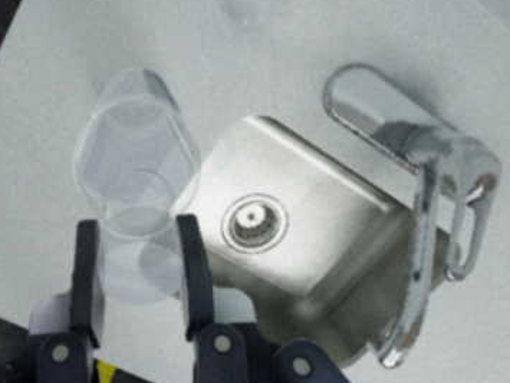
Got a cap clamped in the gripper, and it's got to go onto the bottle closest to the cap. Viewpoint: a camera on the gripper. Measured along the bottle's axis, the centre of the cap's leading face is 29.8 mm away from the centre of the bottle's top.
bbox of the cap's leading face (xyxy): [98, 206, 180, 268]
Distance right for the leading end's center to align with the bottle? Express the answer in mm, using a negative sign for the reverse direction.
-0.5
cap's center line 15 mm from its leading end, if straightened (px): [140, 263]
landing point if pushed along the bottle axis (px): [138, 204]
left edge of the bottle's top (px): [99, 204]
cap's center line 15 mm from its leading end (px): [140, 270]
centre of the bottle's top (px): [137, 203]
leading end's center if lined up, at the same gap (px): [138, 238]
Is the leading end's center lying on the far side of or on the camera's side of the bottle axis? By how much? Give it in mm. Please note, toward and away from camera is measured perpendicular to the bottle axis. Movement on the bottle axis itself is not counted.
far side, 0.3 mm
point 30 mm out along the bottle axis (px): [138, 239]
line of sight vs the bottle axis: 25.1 degrees
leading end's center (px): [139, 239]
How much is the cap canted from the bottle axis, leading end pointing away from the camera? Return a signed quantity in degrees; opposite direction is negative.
-10.8
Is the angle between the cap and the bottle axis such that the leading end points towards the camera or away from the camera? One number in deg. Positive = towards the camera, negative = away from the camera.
10.8
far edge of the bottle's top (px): [138, 237]
